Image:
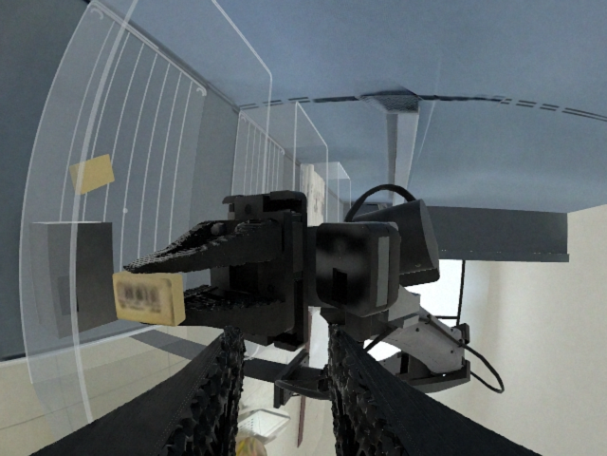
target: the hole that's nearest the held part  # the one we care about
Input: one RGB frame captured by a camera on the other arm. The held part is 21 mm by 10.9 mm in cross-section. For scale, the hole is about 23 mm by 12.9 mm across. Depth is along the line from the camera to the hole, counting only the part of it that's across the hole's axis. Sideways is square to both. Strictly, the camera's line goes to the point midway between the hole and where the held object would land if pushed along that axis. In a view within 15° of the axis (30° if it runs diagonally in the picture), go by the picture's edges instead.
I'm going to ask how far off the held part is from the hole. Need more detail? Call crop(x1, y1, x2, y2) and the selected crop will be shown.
crop(20, 170, 240, 390)
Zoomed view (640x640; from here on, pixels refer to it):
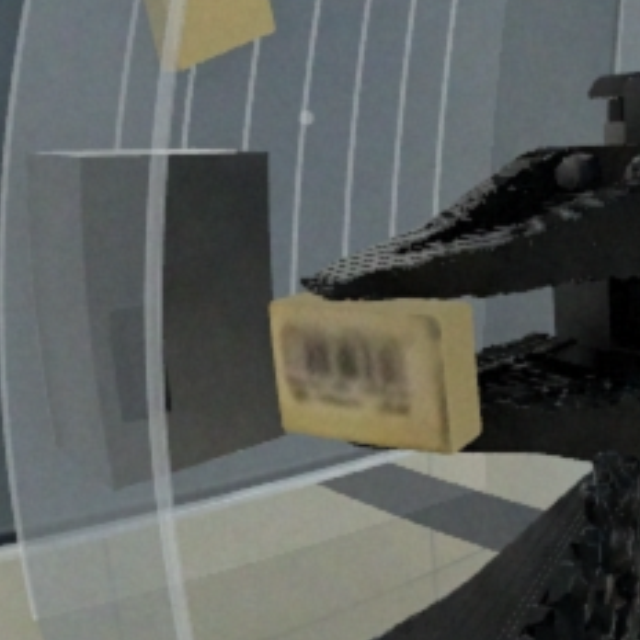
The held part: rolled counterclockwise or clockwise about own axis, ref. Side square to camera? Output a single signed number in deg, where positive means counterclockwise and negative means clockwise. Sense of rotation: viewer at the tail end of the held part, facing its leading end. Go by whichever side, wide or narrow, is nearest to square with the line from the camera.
17
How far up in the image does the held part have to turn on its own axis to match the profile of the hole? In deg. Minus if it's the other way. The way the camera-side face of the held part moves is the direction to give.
0
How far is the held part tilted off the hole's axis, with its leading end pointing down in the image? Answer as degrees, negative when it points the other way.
9
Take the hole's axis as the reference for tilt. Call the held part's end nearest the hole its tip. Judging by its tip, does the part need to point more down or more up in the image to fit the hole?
up
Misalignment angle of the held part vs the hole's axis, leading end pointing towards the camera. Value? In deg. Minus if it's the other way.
13
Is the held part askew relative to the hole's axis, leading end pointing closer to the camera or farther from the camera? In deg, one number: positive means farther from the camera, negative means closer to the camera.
-13
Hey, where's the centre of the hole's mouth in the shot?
[140, 363]
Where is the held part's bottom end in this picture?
[292, 360]
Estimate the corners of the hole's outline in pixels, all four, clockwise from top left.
[108, 311], [160, 303], [172, 411], [122, 424]
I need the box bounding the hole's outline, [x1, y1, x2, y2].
[108, 303, 172, 424]
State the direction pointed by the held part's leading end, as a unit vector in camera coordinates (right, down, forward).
[-1.00, 0.00, 0.04]
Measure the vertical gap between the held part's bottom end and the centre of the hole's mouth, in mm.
53 mm
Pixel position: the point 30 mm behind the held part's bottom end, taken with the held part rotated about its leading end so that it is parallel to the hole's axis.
[420, 397]
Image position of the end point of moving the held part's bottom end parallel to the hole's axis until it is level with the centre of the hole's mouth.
[148, 311]
